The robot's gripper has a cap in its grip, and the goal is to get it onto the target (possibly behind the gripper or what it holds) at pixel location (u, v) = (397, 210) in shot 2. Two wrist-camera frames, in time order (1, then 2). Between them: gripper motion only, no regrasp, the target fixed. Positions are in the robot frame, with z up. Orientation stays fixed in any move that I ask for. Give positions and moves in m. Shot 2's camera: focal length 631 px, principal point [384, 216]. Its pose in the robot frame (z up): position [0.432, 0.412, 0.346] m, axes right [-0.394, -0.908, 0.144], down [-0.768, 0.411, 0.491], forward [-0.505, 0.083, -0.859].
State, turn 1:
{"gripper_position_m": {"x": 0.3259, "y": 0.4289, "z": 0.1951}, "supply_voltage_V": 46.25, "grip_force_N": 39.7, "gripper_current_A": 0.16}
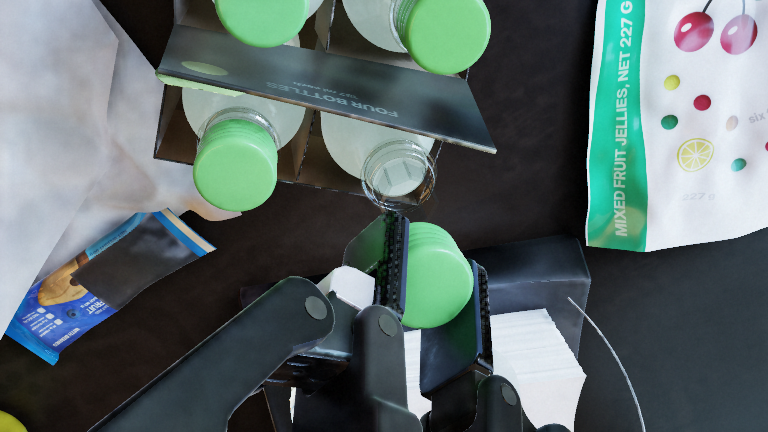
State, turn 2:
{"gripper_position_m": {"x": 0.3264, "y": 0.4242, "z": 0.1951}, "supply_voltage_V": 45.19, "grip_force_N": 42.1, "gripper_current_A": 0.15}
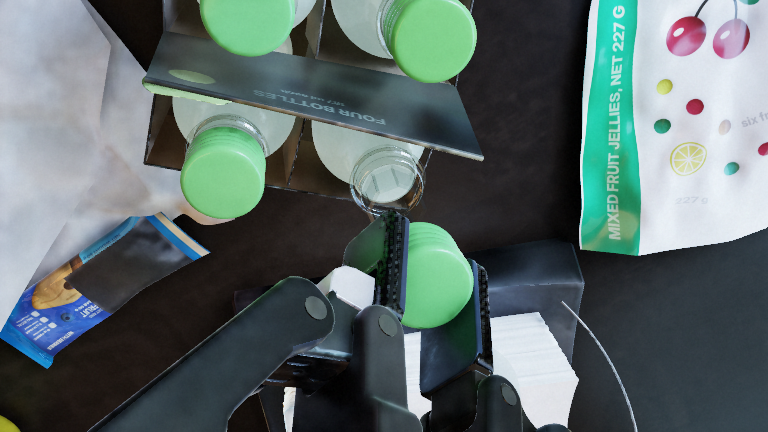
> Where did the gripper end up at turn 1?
{"x": 0.3259, "y": 0.4289, "z": 0.1951}
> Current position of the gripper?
{"x": 0.3264, "y": 0.4242, "z": 0.1951}
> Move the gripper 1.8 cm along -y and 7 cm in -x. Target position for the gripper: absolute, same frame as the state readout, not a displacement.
{"x": 0.2564, "y": 0.4062, "z": 0.1951}
